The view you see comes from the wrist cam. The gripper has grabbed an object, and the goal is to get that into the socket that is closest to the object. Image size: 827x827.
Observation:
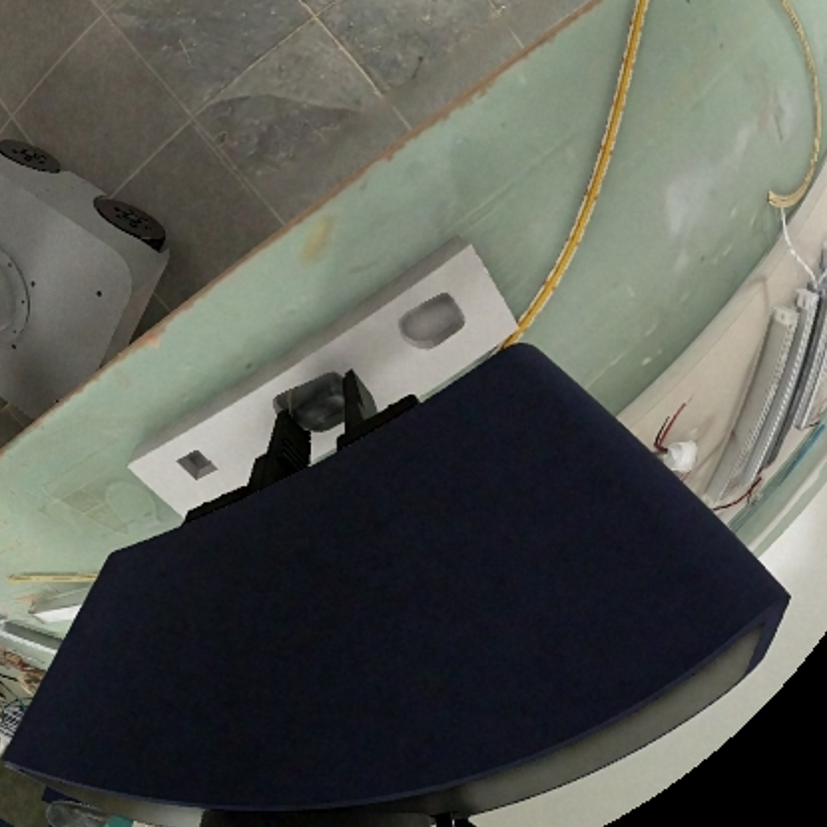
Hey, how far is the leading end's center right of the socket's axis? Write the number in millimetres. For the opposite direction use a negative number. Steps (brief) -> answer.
Leading end at [319, 393], socket at [304, 404]
Gap along the axis ≈ 7.6 mm
Pushed straight in, it lands at [319, 384]
Its miss has a component of 15.4 px right
Scale that way ≈ 2.18 px/mm
Offset = 15.4 / 2.18 = 7.1 mm
Answer: 7.1

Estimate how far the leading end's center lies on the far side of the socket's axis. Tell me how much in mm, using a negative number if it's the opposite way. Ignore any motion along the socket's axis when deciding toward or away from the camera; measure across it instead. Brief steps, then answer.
Leading end at [319, 393], socket at [304, 404]
Gap along the axis ≈ 7.6 mm
Pushed straight in, it lands at [319, 384]
Its miss has a component of 19.9 px towards the camera
Scale that way ≈ 1.81 px/mm
Offset = 19.9 / 1.81 = 11.0 mm
Answer: -11.0

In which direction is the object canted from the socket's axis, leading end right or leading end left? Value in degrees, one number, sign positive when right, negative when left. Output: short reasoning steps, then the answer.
Leading end at [319, 393]
10 mm back along its center line: [322, 407]
If it were straight, that would be at [320, 405]
The difference has a component of 2.1 px right
At about 2.38 px/mm, that's 2.1 / 2.38 = 0.9 mm
Its rear end leans asin(0.9 / 10) = 5° that way, so its leading end points left
Answer: -5
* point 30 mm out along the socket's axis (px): [303, 444]
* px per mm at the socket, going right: 2.2
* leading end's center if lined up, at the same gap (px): [304, 413]
